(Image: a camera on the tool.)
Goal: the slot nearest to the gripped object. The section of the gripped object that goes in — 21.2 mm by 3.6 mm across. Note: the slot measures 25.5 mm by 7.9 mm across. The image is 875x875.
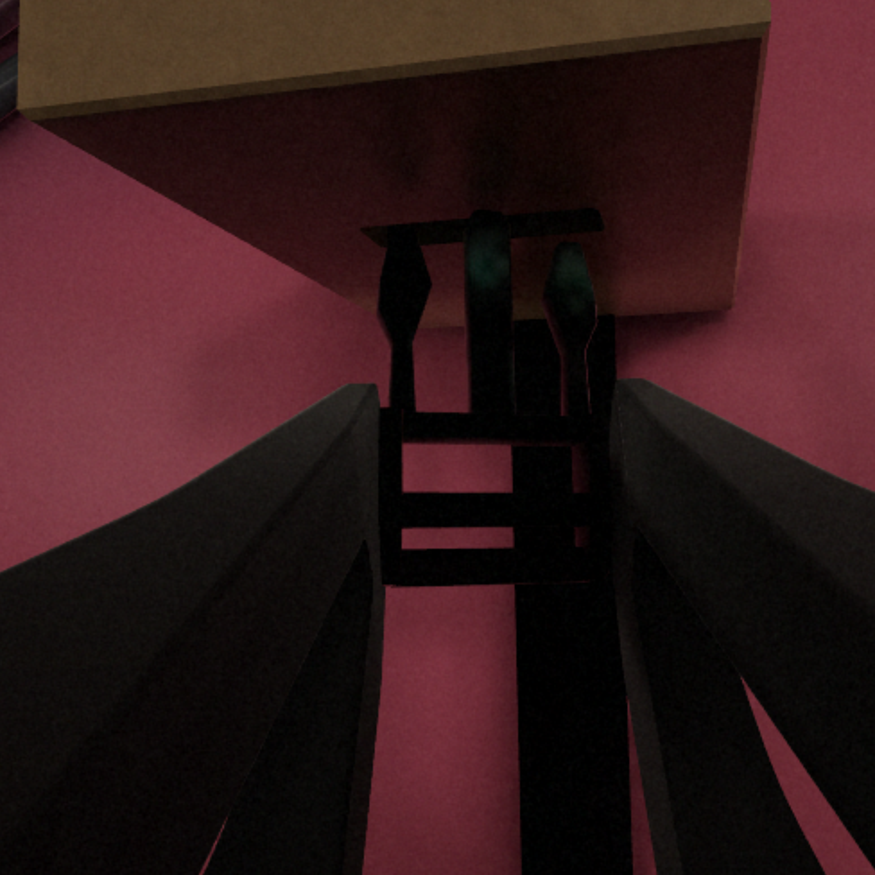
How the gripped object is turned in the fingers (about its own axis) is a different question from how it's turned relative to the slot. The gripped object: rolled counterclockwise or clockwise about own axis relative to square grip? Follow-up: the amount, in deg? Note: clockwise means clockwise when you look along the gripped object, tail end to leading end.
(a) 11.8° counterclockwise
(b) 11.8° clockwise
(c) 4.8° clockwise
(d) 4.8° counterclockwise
b
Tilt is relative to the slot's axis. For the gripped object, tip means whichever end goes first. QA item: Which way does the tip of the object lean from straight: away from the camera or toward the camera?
The tip leans 6.8° away from the camera.
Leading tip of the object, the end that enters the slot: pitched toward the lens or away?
Away
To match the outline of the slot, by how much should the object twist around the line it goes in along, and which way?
Anticlockwise, 26.3°.
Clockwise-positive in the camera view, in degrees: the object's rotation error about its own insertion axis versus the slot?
26.3°
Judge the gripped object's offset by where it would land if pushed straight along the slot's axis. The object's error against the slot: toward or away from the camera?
Toward
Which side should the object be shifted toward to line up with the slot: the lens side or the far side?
the far side
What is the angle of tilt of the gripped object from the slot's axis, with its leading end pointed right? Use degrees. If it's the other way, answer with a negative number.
-0.2
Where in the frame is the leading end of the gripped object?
(486, 216)
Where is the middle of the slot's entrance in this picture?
(483, 229)
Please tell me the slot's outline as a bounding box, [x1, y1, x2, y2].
[356, 207, 606, 248]
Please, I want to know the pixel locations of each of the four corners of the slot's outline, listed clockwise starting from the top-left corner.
(356, 227), (597, 207), (606, 230), (382, 248)
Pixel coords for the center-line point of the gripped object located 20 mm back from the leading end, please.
(491, 414)
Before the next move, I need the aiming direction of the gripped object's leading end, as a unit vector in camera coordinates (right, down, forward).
[-0.04, -0.98, 0.20]
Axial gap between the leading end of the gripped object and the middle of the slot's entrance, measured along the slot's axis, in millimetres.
1.0 mm
